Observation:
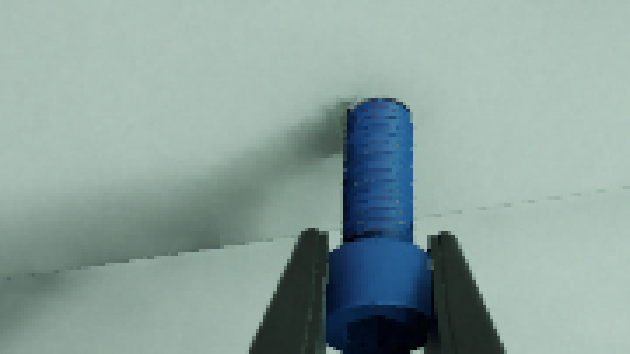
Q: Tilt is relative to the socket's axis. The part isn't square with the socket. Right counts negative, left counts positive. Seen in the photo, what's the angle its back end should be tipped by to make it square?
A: -9.4°

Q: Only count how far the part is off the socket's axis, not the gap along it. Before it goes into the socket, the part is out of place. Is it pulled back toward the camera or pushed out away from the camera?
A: Pulled back

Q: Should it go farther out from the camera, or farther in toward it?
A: Farther out from the camera, 3 mm.
